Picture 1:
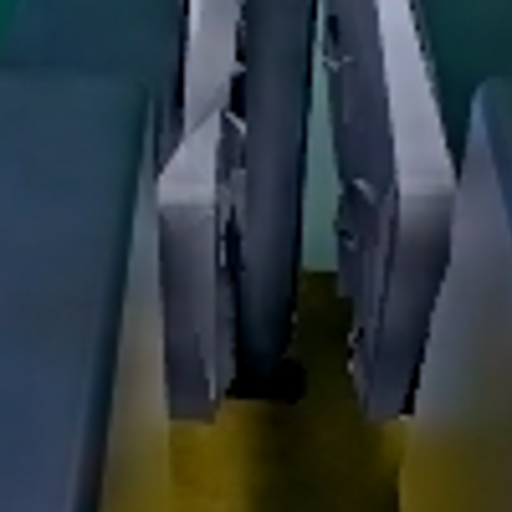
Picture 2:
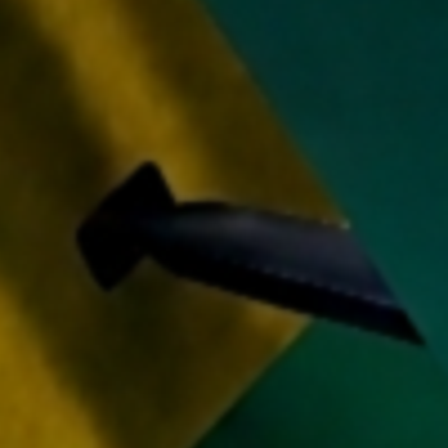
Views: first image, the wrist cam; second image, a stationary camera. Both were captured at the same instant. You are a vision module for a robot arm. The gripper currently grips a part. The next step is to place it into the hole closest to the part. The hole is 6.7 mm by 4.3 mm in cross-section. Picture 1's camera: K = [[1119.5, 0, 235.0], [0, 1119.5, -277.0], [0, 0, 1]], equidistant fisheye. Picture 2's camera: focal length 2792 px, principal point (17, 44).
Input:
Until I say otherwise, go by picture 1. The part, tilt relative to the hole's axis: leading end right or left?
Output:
right
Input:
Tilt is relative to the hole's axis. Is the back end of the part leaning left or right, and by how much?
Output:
Left, 6°
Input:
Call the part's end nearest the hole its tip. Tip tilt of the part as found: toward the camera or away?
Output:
As found, the tip is tilted 10° toward the camera.
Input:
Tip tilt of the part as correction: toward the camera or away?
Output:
As correction, the tip should be tilted 10° away from the camera.
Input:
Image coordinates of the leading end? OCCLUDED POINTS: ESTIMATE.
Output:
(260, 376)
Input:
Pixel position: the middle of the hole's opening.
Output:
(259, 378)
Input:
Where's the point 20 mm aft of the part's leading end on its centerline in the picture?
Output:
(270, 148)
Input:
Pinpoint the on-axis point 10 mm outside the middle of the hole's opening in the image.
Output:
(276, 289)
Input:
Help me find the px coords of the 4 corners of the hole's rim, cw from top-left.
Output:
(216, 354), (303, 361), (304, 402), (213, 395)
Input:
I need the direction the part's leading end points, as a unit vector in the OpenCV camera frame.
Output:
[-0.03, 1.00, 0.09]
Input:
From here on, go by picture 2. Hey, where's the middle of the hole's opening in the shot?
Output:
(128, 224)
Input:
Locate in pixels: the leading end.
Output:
(132, 223)
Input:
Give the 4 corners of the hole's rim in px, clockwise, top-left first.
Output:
(70, 232), (152, 153), (184, 217), (104, 297)
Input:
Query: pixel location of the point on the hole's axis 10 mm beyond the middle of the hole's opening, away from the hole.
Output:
(265, 247)
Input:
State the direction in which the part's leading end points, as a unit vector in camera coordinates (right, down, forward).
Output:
[-0.76, -0.17, 0.63]
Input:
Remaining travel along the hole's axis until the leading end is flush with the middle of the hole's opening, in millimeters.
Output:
0.4 mm
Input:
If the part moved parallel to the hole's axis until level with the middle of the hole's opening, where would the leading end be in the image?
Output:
(127, 222)
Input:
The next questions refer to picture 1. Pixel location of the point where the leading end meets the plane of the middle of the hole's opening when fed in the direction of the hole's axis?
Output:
(259, 379)
